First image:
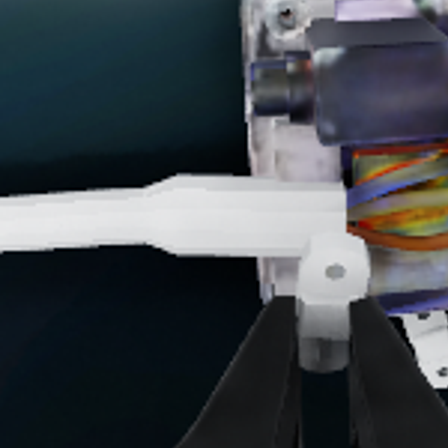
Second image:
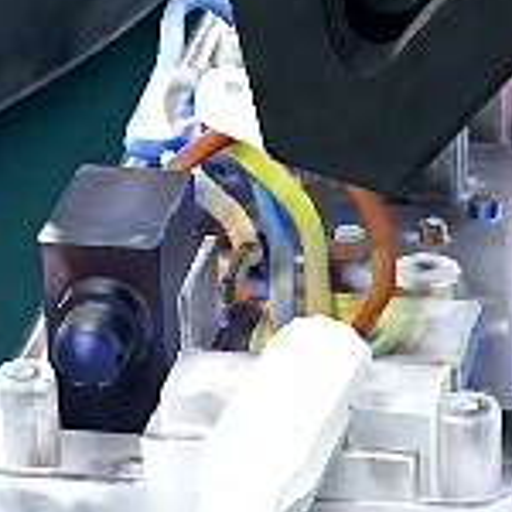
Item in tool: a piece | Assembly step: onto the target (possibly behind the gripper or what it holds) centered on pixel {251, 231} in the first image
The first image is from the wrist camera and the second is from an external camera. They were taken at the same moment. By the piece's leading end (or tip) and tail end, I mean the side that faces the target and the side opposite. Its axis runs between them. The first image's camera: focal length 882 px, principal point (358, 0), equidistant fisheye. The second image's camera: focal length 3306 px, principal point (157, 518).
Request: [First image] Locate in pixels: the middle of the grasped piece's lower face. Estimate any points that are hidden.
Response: (327, 297)

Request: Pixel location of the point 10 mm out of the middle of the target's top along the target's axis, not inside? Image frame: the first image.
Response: (252, 260)

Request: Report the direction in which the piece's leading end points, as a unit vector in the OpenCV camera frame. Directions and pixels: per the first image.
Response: [-0.04, -0.42, 0.91]

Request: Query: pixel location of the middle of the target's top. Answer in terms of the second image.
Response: (283, 376)

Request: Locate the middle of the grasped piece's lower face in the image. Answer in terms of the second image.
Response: (292, 138)

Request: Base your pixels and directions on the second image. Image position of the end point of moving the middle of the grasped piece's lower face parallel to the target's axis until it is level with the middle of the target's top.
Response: (298, 335)

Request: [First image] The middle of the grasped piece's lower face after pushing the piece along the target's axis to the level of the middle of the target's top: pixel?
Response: (313, 226)

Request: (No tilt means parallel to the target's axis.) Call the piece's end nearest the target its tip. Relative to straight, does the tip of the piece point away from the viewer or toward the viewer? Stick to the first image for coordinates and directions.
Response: toward

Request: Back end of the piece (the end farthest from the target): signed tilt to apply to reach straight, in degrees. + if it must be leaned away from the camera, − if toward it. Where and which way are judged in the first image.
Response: -16°

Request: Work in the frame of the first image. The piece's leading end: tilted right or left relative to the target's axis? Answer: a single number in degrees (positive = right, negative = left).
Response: +6
